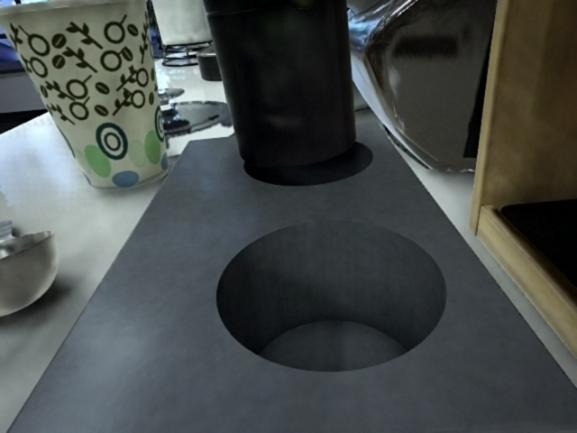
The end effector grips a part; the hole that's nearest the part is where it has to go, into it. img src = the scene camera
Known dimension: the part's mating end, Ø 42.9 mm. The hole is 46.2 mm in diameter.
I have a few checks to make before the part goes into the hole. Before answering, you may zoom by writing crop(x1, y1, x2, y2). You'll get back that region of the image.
crop(170, 0, 430, 260)
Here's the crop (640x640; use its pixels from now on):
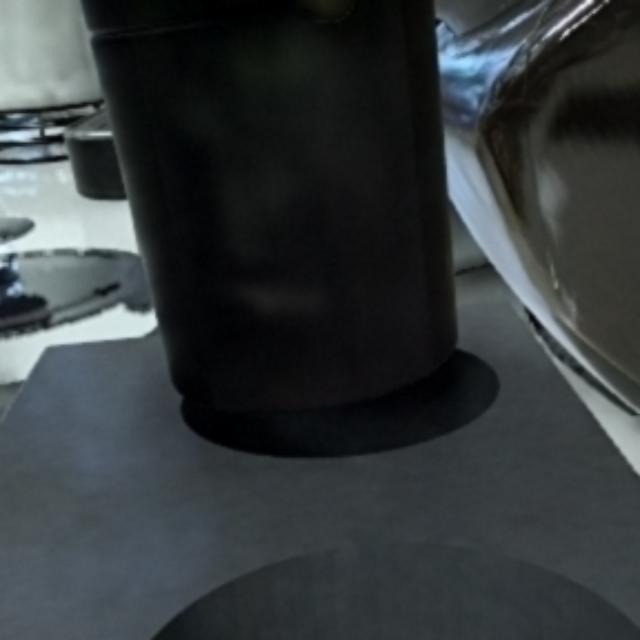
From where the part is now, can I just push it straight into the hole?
No. Tilt the part's tail end 4 degrees right, pivoting on its leading end. Move the part 3.2 mm right and 5.2 mm closer to the camera. Then push it straight in.
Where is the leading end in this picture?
(313, 353)
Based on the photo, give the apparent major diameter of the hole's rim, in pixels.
320 px
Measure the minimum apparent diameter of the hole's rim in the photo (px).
119 px
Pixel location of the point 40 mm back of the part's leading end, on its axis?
(267, 58)
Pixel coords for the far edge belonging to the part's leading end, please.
(310, 308)
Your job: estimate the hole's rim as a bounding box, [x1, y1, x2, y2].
[180, 336, 499, 458]
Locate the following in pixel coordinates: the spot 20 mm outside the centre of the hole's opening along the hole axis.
(327, 250)
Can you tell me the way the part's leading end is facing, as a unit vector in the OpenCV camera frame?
[0.16, 0.85, 0.51]
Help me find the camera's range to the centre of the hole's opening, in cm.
14.1 cm
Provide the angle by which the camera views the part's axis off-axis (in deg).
70 degrees
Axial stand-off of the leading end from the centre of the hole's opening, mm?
3.9 mm
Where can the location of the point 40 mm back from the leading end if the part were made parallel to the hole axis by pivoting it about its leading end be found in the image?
(286, 55)
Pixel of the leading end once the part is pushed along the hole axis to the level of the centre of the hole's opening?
(315, 378)
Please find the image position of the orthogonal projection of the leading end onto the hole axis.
(336, 363)
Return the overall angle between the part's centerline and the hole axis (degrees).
4 degrees
